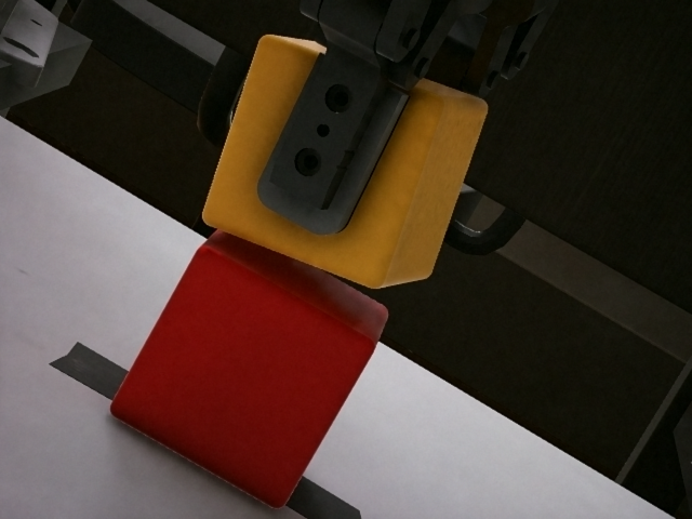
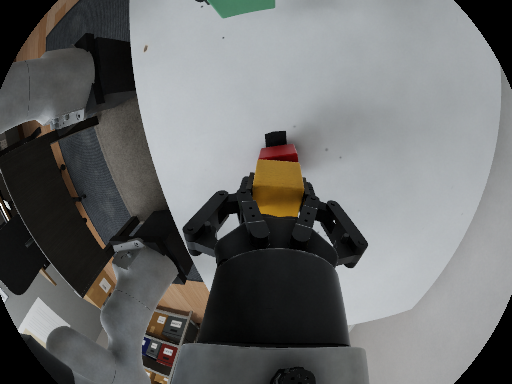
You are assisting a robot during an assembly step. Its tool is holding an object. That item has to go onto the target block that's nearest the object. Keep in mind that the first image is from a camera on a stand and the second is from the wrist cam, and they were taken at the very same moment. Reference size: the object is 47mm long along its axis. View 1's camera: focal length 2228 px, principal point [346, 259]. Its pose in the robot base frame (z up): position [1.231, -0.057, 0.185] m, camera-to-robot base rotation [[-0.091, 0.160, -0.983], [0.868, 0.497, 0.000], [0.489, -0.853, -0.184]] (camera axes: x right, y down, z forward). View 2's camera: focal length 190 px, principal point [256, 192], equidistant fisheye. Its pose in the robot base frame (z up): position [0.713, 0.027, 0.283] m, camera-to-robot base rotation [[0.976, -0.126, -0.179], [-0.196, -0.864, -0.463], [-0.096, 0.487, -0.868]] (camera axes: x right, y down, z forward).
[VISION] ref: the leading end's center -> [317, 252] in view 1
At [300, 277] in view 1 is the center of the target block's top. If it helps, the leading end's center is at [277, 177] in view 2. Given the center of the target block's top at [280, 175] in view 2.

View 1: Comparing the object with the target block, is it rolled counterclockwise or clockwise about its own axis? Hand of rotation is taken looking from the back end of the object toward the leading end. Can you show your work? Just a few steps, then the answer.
Across its leading end, its midline runs from [231, 219] to [404, 286]
Matched to the target block, that would run from [226, 221] to [408, 284]
So it's rolled about 14° clockwise
=> Clockwise
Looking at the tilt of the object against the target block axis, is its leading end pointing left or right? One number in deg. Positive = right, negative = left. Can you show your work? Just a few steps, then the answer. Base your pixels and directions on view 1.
Leading end at [317, 252]
10 mm back along its center line: [330, 214]
If it were straight, that would be at [337, 217]
The difference has a component of 7.8 px left
At about 4.13 px/mm, that's 7.8 / 4.13 = 1.9 mm
Its back end leans asin(1.9 / 10) = 11° that way, so its leading end points right
=> +11
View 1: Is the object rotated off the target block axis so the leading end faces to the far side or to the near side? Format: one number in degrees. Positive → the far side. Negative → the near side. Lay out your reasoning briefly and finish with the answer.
Leading end at [317, 252]
10 mm back along its center line: [330, 214]
If it were straight, that would be at [337, 217]
The difference has a component of 0.3 px to the far side
At about 0.7 px/mm, that's 0.3 / 0.7 = 0.4 mm
Its back end leans asin(0.4 / 10) = 2° that way, so its leading end points to the near side
=> -2
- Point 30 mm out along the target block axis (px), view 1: [361, 170]
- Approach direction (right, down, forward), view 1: [-0.49, 0.85, 0.18]
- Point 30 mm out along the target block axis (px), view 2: [280, 186]
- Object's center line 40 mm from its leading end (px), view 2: [276, 201]
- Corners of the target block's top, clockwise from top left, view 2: [257, 159], [297, 153], [301, 189], [264, 194]
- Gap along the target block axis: 6.5 mm
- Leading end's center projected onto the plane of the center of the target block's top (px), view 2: [276, 175]
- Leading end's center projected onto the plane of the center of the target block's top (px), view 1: [304, 275]
